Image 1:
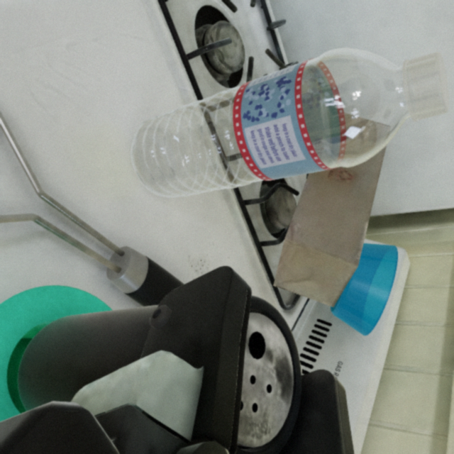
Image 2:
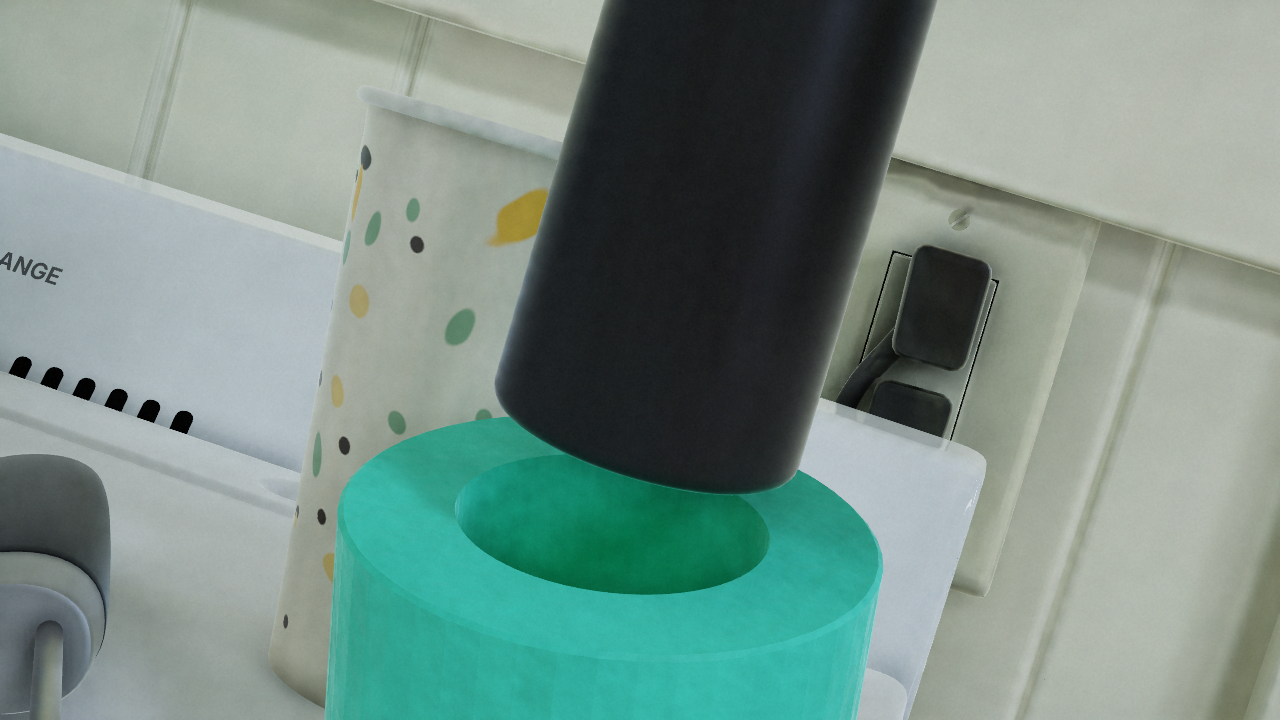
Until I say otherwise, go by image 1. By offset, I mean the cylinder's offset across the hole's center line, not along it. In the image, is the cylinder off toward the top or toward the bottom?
Bottom
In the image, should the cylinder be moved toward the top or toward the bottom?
Top
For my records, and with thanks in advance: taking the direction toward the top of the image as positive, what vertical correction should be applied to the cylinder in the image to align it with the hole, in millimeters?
+1.2 mm
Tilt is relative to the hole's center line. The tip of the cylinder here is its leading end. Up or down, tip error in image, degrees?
Up 9.6°
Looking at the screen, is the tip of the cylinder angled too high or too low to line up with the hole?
Too high
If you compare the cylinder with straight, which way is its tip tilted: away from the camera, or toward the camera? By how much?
Away from the camera, 3.6 degrees
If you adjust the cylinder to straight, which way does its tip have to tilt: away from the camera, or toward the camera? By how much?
Toward the camera, 3.6 degrees
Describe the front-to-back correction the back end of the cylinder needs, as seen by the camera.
Leaning away from the camera
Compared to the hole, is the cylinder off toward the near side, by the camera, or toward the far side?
Toward the near side, 2.4 mm.
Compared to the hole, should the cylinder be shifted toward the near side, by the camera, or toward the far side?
Toward the far side, 2.4 mm.
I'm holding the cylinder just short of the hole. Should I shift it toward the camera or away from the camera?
I should shift it away from the camera.
